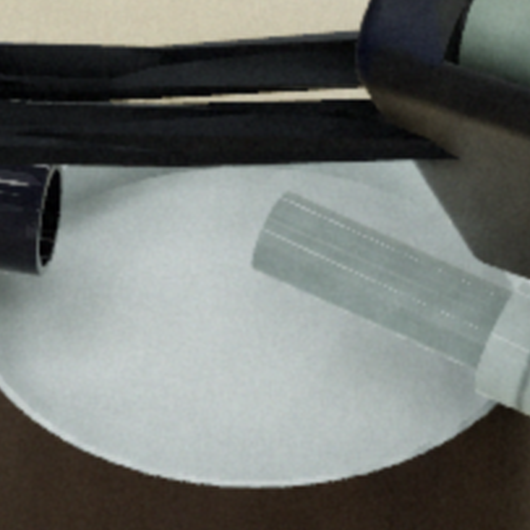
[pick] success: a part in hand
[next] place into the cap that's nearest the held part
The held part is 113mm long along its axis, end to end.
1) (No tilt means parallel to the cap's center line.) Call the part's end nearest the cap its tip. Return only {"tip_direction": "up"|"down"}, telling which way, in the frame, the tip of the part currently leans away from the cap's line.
{"tip_direction": "up"}
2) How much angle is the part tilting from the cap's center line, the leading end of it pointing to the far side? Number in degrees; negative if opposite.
7
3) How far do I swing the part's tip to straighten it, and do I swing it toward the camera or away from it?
7°, toward the camera
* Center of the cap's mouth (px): x=50, y=217
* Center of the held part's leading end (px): x=271, y=230
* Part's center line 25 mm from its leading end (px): x=488, y=328
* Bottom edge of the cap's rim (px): x=43, y=266
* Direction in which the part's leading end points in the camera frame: [-0.88, -0.41, 0.23]
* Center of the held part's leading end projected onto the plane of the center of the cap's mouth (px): x=48, y=198
